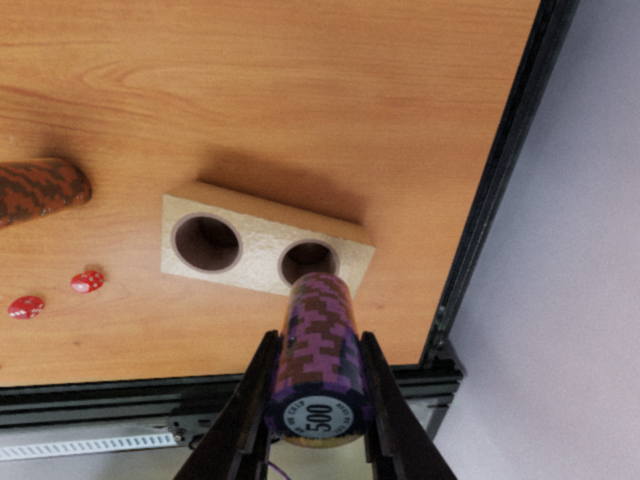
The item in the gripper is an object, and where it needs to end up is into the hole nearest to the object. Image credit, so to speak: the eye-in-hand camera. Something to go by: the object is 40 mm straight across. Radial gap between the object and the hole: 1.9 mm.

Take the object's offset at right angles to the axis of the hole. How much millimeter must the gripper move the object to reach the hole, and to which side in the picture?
5.3 mm to the left
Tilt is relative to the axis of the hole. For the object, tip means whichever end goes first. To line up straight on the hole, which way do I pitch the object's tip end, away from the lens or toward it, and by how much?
Toward the lens, 2°
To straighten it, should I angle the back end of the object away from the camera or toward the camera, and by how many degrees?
Away from the camera, 2 degrees
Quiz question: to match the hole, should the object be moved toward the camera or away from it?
Toward it
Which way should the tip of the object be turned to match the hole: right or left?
Left
